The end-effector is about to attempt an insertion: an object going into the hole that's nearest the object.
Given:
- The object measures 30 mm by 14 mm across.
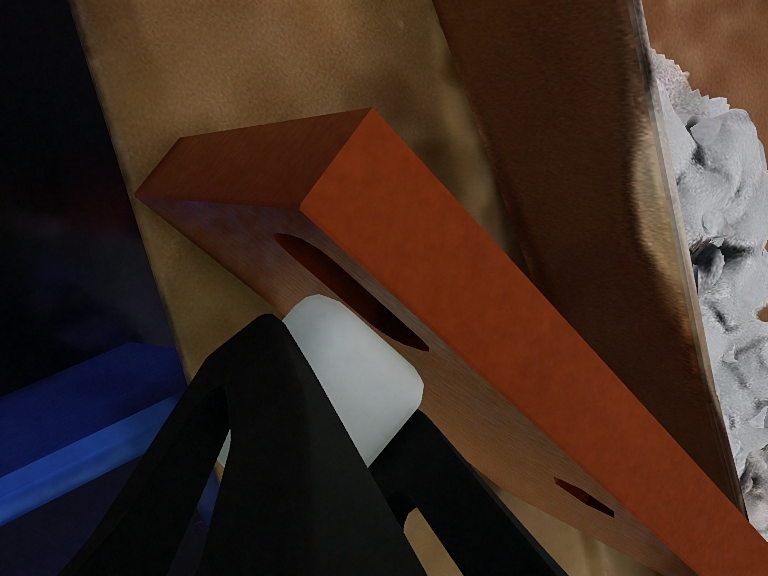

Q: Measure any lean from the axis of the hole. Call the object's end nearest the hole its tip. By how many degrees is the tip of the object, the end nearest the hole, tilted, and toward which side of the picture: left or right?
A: 6° to the right

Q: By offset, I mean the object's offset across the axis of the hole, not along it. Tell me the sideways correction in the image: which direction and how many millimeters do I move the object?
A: Left, 7 mm

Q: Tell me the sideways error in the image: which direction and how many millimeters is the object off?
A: Right, 7 mm

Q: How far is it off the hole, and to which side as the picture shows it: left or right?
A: 7 mm to the right

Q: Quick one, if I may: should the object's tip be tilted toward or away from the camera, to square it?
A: Away

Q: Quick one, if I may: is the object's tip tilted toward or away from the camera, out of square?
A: Toward

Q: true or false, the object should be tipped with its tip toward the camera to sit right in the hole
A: false
